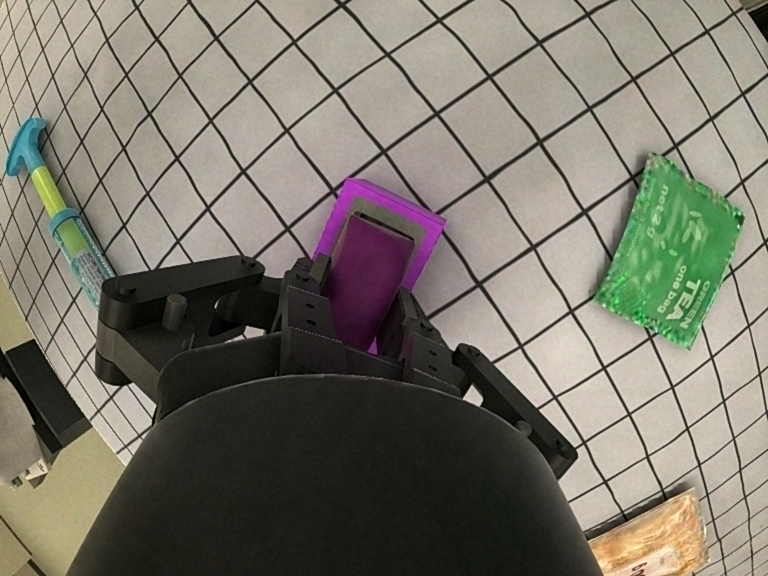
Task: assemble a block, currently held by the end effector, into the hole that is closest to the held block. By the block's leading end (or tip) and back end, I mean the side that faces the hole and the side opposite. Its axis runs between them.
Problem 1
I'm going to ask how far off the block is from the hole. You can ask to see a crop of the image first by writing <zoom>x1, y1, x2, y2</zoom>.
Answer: <zoom>250, 140, 480, 370</zoom>
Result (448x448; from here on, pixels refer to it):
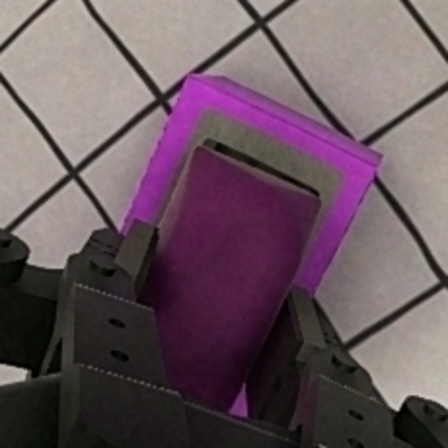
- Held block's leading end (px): [202, 283]
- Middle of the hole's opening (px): [212, 275]
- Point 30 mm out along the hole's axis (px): [180, 306]
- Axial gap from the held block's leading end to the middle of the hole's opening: 11.9 mm
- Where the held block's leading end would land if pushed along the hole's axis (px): [214, 272]
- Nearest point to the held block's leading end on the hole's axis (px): [200, 286]

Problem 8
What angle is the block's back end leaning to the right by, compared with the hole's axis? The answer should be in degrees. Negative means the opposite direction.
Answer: +16

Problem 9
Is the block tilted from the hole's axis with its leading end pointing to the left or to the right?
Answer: Left

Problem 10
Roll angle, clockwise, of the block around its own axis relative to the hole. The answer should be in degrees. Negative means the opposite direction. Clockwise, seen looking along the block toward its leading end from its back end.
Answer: -1
